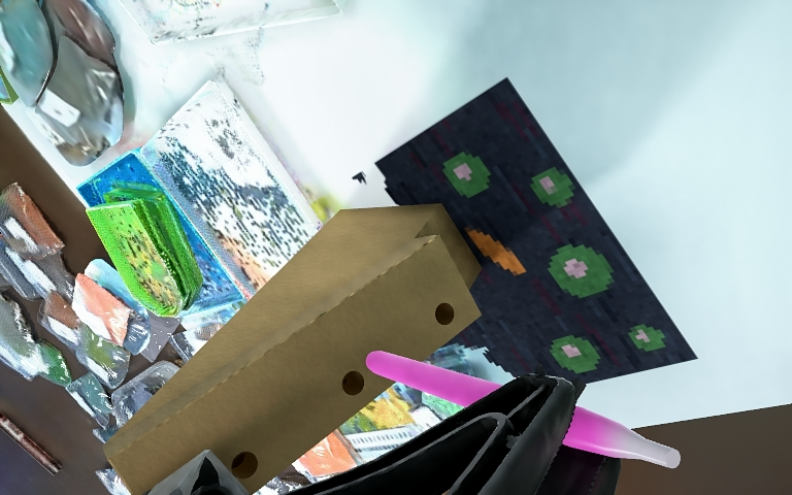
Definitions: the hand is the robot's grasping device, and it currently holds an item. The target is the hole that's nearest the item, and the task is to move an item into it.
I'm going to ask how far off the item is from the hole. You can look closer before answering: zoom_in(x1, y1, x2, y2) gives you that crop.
zoom_in(280, 270, 450, 440)
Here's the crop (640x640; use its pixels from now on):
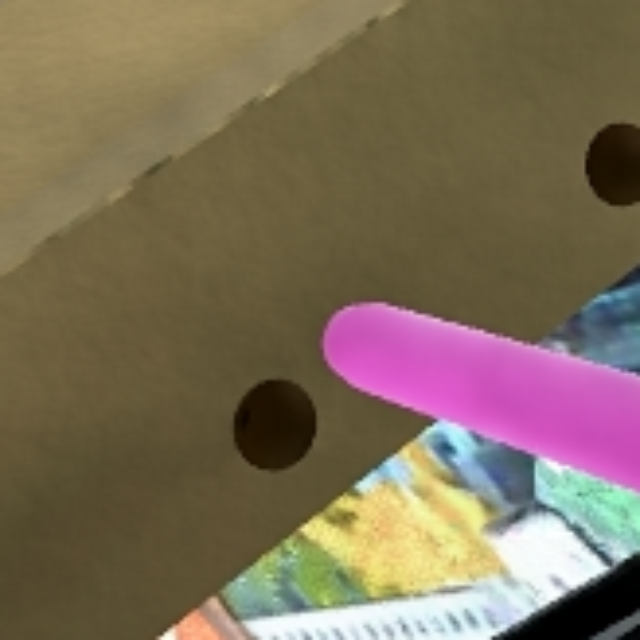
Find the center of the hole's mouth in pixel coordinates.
[275, 424]
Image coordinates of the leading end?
[356, 341]
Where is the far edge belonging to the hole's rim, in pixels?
[316, 433]
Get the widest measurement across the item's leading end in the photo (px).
78
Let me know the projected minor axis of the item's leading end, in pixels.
71
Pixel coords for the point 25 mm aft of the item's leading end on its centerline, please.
[479, 380]
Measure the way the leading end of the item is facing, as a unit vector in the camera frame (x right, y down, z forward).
[-0.39, 0.04, 0.92]
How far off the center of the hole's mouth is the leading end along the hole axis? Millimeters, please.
31.1 mm
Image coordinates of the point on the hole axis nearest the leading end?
[427, 463]
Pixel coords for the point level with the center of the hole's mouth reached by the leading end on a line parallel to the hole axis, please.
[211, 316]
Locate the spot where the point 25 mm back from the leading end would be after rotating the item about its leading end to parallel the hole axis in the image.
[504, 366]
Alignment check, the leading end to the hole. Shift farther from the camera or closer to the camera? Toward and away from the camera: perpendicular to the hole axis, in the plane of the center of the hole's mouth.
Farther
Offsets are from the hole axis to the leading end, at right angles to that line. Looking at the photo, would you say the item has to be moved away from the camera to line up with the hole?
Yes
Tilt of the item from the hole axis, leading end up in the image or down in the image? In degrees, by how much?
3° up
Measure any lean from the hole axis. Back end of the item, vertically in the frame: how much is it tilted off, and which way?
3°, down
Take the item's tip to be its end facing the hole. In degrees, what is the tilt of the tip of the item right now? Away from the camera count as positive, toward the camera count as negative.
+4°
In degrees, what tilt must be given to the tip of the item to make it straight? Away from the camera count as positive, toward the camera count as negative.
-4°
